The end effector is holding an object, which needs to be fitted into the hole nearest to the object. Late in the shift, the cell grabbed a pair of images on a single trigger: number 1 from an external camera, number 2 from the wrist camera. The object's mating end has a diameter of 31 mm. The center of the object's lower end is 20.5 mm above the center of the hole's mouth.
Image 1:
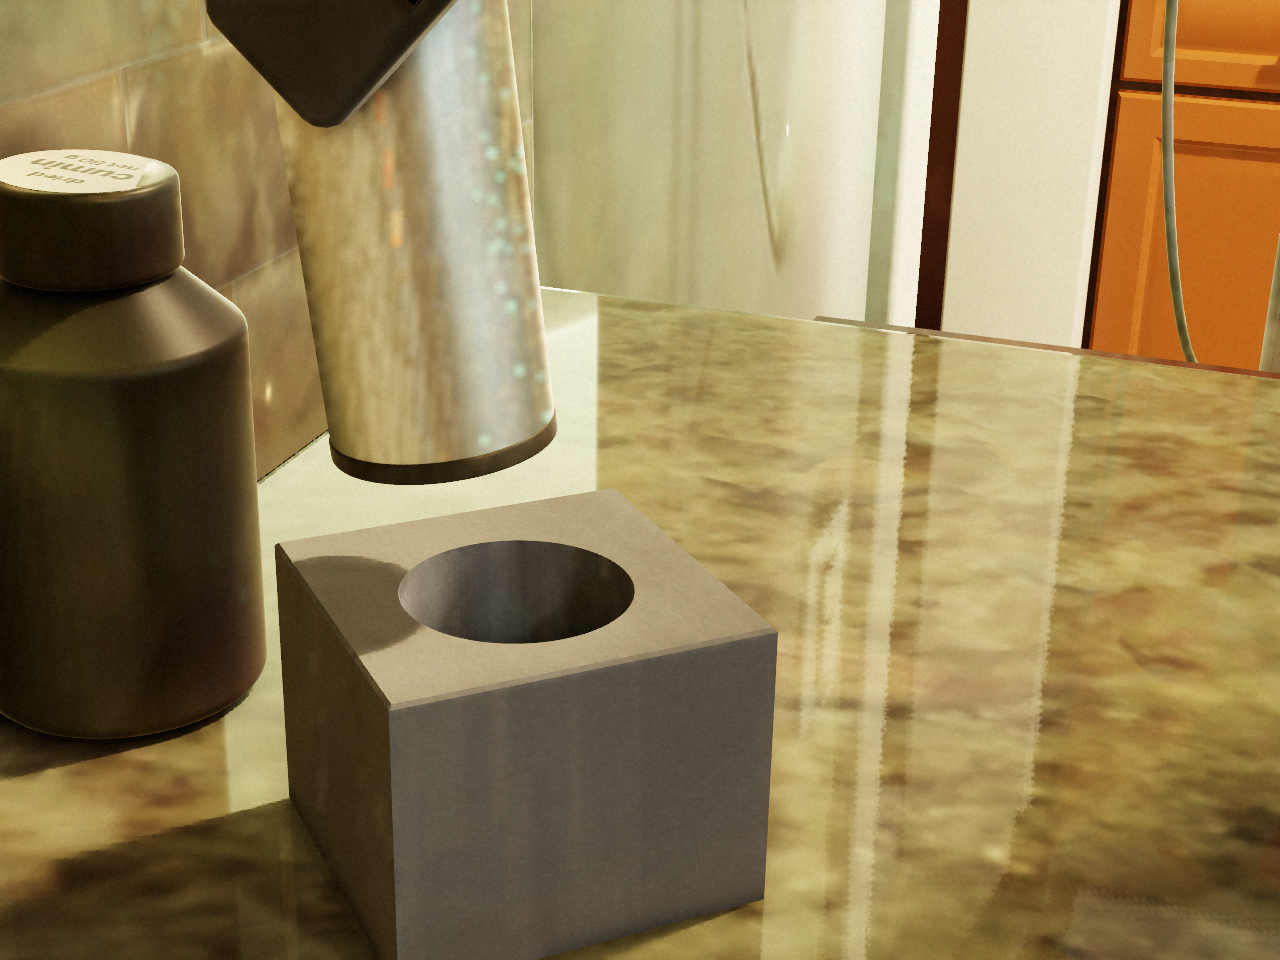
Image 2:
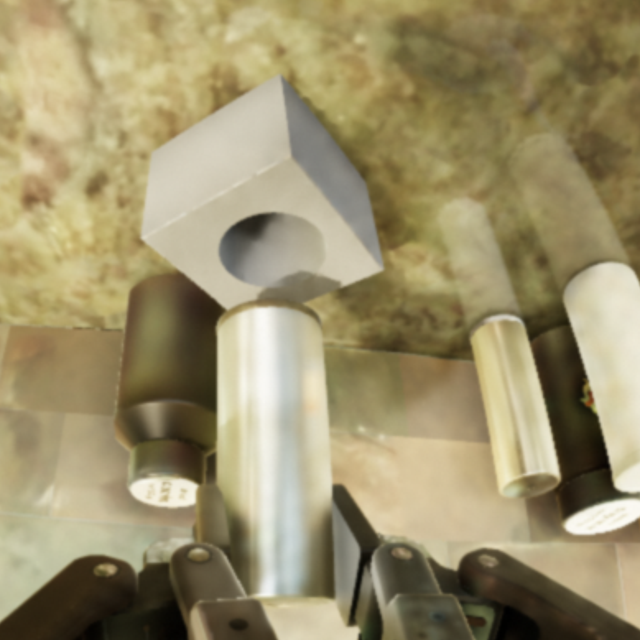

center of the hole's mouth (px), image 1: (516, 589)
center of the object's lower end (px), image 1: (445, 441)
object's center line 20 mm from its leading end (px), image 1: (424, 301)
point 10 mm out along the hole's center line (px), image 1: (516, 523)
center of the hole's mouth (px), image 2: (272, 252)
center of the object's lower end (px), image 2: (269, 326)
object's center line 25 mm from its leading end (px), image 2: (272, 404)
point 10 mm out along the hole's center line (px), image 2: (274, 276)
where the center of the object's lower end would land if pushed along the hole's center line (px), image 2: (267, 274)
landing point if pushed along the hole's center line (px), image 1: (448, 577)
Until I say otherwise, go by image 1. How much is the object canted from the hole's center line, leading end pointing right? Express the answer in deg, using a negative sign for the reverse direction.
7
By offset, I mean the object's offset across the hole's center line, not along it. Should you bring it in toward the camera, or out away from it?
In toward the camera
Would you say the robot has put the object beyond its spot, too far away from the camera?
Yes
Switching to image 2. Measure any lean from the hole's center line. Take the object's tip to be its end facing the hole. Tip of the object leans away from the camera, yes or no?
No
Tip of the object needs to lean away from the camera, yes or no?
Yes
